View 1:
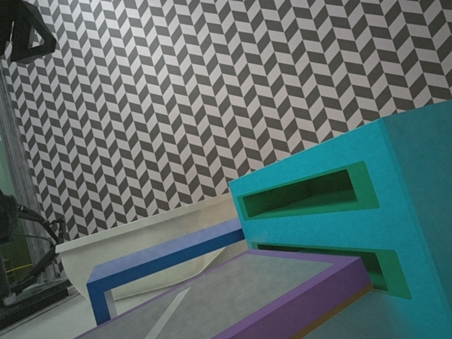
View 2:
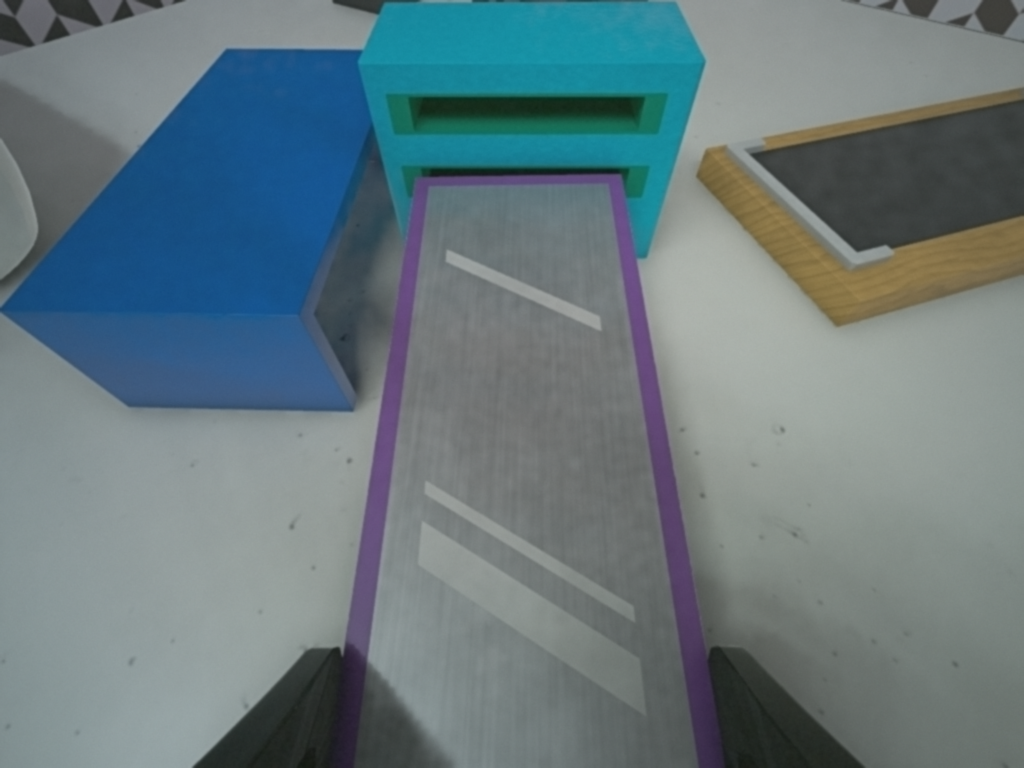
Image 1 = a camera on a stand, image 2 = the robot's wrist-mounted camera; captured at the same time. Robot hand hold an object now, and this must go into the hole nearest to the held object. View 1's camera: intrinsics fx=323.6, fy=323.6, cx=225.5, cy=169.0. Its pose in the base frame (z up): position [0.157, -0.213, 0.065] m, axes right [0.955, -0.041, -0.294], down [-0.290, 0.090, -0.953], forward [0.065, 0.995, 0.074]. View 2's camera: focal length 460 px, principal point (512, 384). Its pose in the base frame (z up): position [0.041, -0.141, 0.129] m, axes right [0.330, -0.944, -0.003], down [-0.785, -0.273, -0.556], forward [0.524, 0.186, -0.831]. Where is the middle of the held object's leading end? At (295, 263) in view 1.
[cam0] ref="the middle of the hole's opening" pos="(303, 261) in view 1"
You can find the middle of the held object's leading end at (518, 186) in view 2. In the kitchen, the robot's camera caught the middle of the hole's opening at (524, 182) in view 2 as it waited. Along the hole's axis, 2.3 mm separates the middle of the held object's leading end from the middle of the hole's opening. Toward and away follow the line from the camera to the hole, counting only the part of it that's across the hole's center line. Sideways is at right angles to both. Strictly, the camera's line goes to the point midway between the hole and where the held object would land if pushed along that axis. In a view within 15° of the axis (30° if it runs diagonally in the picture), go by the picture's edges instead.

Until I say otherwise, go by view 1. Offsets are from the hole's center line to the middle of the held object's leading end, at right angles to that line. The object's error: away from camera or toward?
Away from the camera.
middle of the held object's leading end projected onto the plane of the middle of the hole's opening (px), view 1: (300, 260)
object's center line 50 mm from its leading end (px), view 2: (519, 299)

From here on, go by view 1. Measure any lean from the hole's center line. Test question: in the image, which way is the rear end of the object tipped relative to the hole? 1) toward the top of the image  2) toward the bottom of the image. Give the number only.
2

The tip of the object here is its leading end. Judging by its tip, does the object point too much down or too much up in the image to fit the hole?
up

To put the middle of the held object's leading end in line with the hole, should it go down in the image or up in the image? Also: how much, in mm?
down, 0.5 mm

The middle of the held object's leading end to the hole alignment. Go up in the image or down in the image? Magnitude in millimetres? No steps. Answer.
down, 0.5 mm
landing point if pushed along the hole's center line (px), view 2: (518, 182)
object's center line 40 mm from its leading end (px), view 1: (196, 319)
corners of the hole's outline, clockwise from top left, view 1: (256, 244), (375, 252), (388, 291), (263, 265)

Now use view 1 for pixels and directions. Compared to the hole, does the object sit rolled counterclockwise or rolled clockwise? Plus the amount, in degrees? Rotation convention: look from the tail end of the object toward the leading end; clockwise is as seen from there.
counterclockwise, 0.5 degrees

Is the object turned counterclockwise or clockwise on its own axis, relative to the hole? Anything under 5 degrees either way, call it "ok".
ok
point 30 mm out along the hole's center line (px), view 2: (525, 238)
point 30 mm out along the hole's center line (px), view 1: (229, 293)
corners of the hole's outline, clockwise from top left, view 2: (420, 168), (629, 168), (623, 195), (425, 195)
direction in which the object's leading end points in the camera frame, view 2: [0.00, -0.88, 0.48]

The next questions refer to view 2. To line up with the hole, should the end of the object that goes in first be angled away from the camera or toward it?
away
